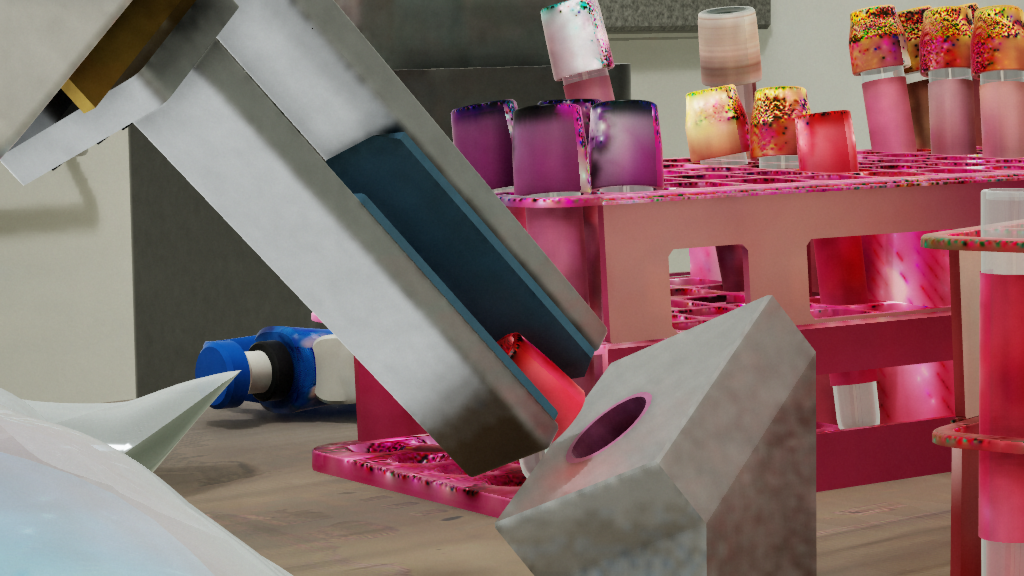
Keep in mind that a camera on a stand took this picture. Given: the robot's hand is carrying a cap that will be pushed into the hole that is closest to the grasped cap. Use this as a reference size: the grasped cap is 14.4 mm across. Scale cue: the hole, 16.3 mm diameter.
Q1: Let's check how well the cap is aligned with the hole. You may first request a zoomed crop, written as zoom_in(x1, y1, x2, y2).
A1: zoom_in(440, 326, 690, 576)
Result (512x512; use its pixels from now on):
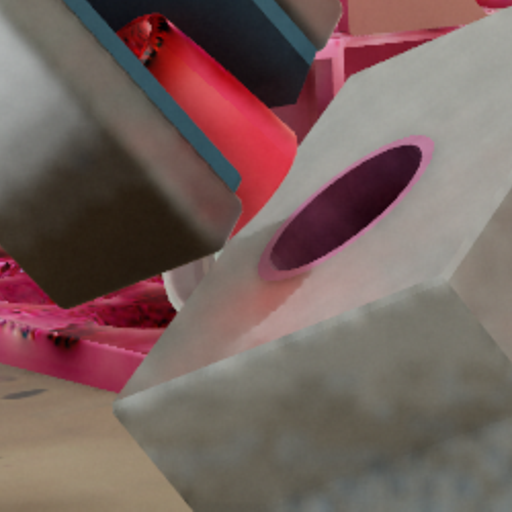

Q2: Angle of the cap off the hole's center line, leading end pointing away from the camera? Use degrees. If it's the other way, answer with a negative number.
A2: 1

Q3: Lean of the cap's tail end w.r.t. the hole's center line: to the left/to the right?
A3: left

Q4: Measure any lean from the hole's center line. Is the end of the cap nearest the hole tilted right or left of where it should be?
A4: right

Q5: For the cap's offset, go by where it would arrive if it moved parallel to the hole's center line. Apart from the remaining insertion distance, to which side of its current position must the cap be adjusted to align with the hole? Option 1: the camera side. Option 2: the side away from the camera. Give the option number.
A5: 2

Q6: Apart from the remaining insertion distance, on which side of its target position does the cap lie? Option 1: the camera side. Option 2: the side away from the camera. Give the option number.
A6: 1

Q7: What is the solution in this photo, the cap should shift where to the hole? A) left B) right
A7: B

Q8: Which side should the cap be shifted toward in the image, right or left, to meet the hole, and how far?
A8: Right, 6.6 mm
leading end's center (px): (239, 197)
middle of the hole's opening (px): (345, 207)
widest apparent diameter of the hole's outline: 190 px
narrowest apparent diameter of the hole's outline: 55 px
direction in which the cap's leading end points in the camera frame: [0.70, 0.67, 0.25]
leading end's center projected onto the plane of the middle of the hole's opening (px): (291, 262)
